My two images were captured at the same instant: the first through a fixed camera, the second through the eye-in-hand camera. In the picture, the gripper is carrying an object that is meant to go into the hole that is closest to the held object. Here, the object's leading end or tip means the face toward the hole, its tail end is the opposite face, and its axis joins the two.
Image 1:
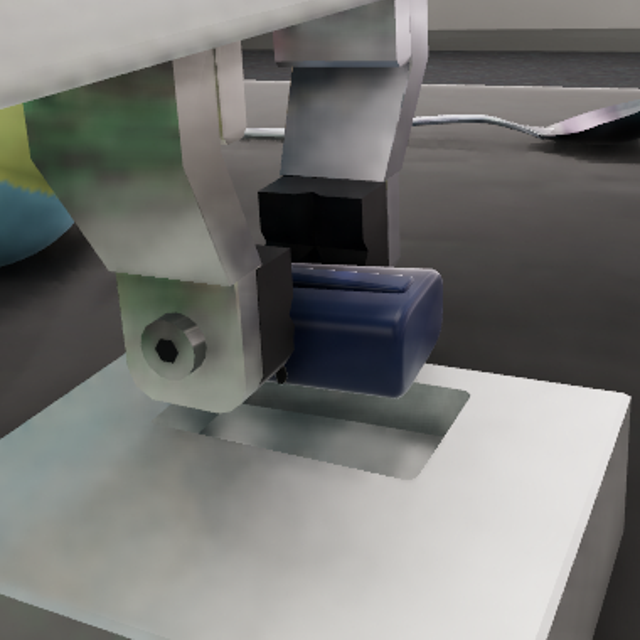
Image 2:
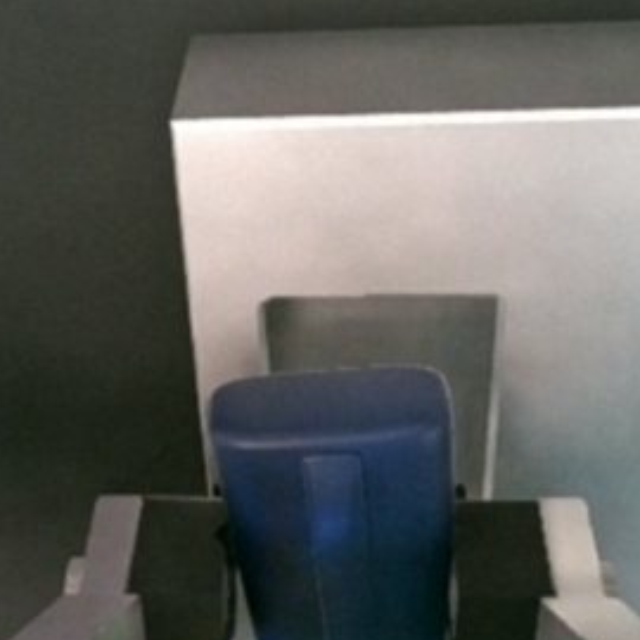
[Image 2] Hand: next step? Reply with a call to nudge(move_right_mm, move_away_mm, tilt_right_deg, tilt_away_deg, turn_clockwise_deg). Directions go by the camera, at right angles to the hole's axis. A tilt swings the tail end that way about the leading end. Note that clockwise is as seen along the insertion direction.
nudge(4.5, -4.0, 0, 0, 4)

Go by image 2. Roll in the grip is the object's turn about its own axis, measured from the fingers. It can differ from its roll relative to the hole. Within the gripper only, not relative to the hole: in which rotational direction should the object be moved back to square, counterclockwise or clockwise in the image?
Clockwise

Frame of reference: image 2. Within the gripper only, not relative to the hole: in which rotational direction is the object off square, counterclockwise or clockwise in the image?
Counterclockwise
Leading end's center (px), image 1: (296, 357)
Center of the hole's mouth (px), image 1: (310, 408)
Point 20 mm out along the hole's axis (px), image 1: (304, 277)
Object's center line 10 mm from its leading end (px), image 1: (293, 294)
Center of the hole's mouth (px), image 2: (381, 443)
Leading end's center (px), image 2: (342, 500)
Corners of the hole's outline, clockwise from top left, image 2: (255, 297), (506, 292), (490, 570), (274, 570)
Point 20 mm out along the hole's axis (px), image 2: (383, 562)
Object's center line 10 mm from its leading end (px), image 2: (341, 559)
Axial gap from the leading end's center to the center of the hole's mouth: 5 mm
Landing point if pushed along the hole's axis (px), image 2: (342, 470)
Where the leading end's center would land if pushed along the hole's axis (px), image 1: (298, 390)
